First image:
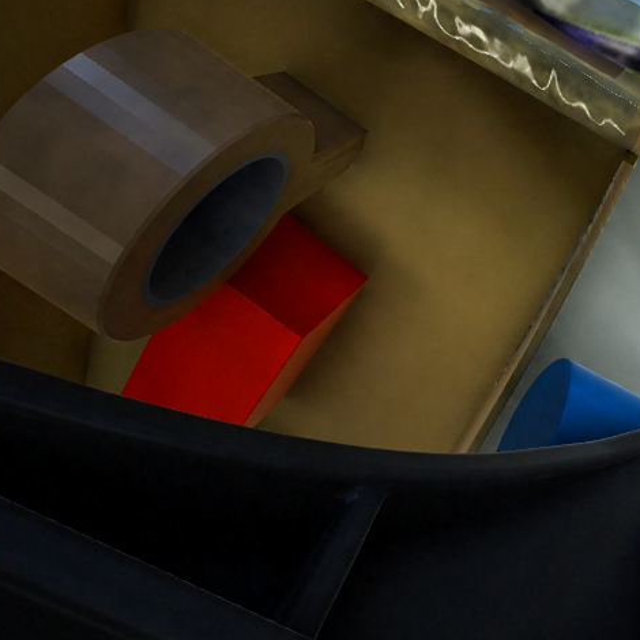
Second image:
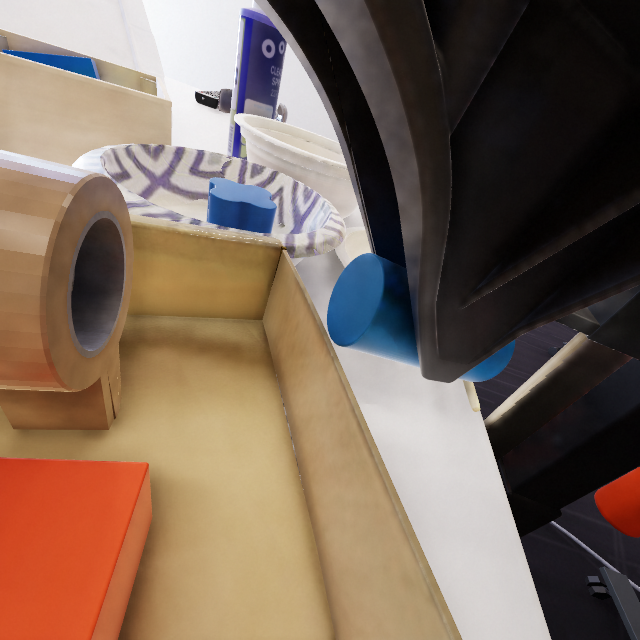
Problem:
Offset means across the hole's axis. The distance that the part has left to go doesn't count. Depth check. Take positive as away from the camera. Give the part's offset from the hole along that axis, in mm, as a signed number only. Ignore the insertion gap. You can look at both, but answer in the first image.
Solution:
-6.3
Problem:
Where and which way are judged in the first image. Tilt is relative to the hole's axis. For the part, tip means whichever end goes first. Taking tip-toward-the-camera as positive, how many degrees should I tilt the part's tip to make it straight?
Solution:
-8 degrees
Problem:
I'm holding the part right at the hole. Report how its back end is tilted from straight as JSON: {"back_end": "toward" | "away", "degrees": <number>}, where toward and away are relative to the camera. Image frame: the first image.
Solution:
{"back_end": "away", "degrees": 8}
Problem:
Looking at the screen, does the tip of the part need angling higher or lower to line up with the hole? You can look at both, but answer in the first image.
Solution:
Higher
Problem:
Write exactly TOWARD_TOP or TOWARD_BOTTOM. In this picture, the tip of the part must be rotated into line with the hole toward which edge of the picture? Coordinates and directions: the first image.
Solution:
TOWARD_TOP
